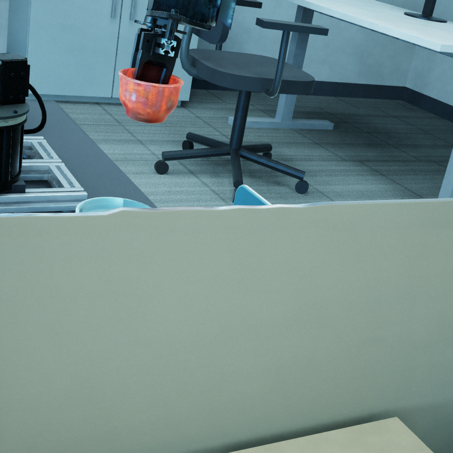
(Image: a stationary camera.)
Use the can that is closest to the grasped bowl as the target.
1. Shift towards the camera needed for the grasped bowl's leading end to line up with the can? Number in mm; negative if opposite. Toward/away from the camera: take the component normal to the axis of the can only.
5.7
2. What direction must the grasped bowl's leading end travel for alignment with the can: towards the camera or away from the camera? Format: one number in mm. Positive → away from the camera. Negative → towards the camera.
-5.7
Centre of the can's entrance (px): (118, 212)
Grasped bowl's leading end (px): (145, 118)
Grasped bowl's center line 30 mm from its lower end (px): (151, 78)
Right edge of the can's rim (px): (156, 217)
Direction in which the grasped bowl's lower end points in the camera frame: [-0.18, 0.91, 0.38]
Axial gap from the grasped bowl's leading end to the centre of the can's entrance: 74.9 mm
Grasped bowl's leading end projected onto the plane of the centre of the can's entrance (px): (133, 211)
